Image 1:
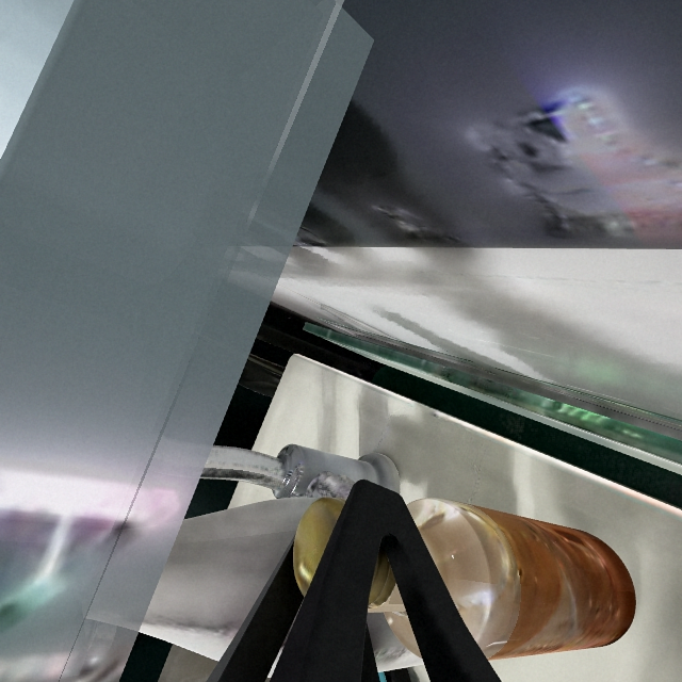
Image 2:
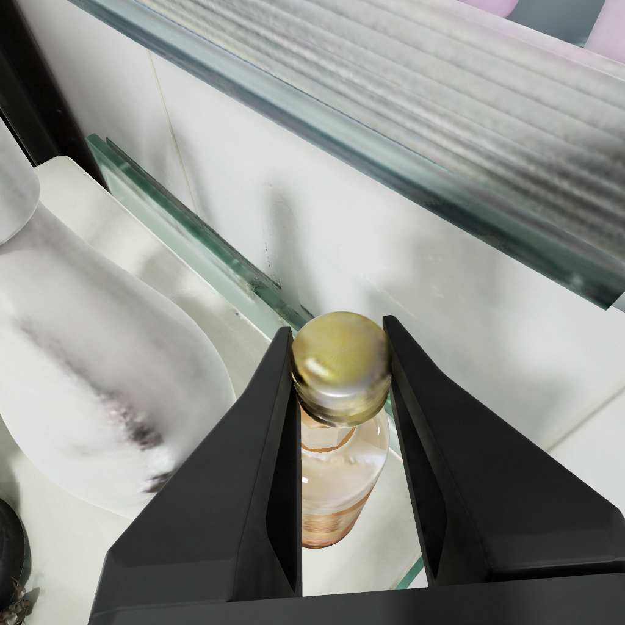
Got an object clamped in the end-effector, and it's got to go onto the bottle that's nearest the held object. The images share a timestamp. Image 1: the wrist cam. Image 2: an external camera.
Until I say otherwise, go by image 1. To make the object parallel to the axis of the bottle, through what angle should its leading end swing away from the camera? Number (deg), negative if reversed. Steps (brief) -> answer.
If it were straight, the object would be seen about 46° from end-on
It's seen about 51° from end-on
Its rear end leans 51 - 46 = 5° away from the camera, so its leading end points towards the camera
=> 5

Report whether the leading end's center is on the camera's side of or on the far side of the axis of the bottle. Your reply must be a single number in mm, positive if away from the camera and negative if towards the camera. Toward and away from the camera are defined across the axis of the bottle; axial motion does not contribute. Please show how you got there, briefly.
Image 1: leading end at [369, 553], bottle at [370, 569]
Image 2: leading end at [341, 382], bottle at [320, 399]
Let g be the gap along the axis, d the offset away from image 1's camera, and s the offset downward in image 1
s ≈ -4.1 mm
In image 1 it looks 0.5 mm out along the axis: 0.72 g + 0.7 d + 0.01 s = 0.5
In image 2 it looks 5.8 mm across the axis (right is positive): -0.97 d - 0.25 s = 5.8
Solving: g = 5.5 mm, d = -4.9 mm
=> -4.9
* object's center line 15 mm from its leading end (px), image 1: [324, 549]
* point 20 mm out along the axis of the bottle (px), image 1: [316, 566]
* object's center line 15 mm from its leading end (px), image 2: [339, 357]
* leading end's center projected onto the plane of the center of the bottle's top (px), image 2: [340, 390]
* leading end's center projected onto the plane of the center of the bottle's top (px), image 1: [383, 554]
